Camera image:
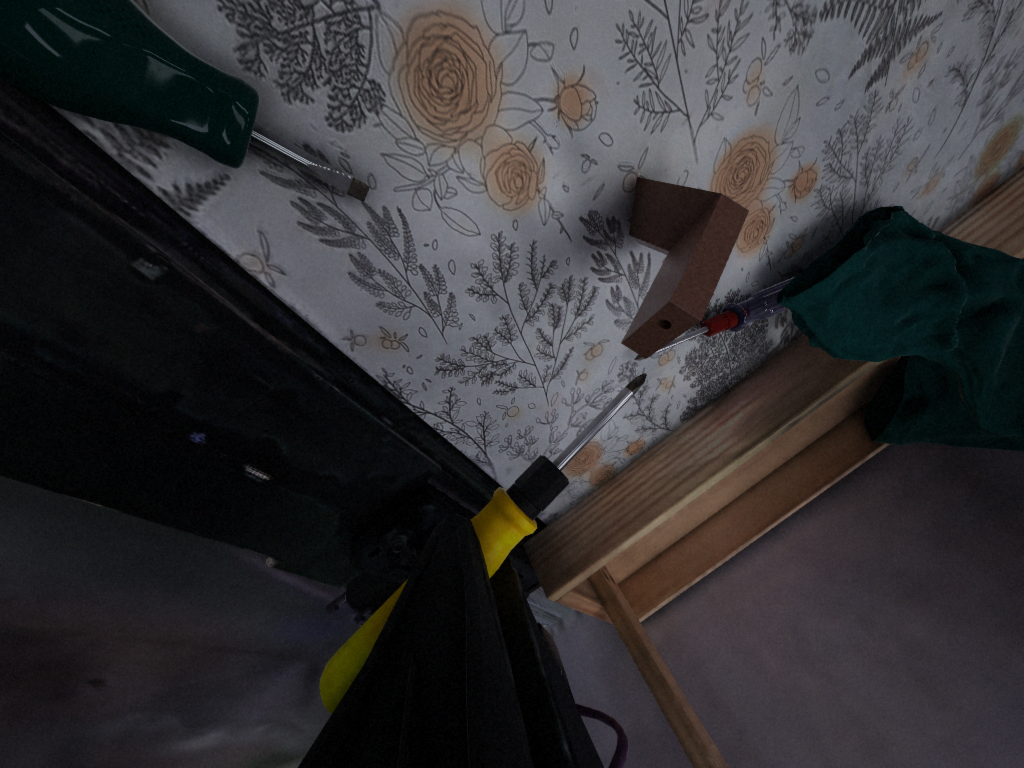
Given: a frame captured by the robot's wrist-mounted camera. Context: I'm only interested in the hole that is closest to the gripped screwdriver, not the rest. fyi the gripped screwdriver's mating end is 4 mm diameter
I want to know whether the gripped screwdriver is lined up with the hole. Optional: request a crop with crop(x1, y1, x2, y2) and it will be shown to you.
crop(520, 270, 720, 470)
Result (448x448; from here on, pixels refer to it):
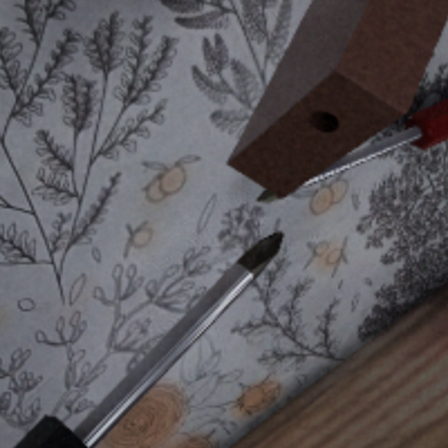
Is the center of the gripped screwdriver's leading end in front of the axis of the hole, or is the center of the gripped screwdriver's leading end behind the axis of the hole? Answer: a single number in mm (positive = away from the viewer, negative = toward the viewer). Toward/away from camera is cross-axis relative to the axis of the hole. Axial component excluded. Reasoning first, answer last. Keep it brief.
Leading end at (281, 233), hole at (323, 121)
Gap along the axis ≈ 21.6 mm
Pushed straight in, it lands at (328, 132)
Its miss has a component of 8.6 px away from the viewer
Scale that way ≈ 3.96 px/mm
Offset = 8.6 / 3.96 = 2.2 mm
Answer: 2.2
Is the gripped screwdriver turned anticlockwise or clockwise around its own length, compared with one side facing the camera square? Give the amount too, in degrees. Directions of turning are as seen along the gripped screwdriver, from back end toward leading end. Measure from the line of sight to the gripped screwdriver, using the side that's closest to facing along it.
Can't tell exactly from this view: somewhere between 18 degrees clockwise and 15 degrees anticlockwise. A closer look or another angle would help.
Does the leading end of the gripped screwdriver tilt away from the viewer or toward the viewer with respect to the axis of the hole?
Toward
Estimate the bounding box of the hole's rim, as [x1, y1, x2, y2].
[308, 110, 339, 131]
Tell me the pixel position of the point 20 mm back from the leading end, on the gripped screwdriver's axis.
(195, 322)
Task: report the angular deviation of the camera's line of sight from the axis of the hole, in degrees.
51
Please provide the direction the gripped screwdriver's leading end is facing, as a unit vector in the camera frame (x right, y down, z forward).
[0.71, -0.70, 0.11]
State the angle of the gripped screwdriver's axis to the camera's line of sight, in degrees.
69
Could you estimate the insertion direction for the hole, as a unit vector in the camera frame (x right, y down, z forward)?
[0.50, -0.79, 0.36]
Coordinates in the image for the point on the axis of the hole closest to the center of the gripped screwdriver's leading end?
(275, 222)
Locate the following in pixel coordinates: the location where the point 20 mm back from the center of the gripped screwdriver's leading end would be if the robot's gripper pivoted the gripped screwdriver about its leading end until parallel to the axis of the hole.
(231, 337)
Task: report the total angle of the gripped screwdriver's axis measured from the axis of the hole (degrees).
19
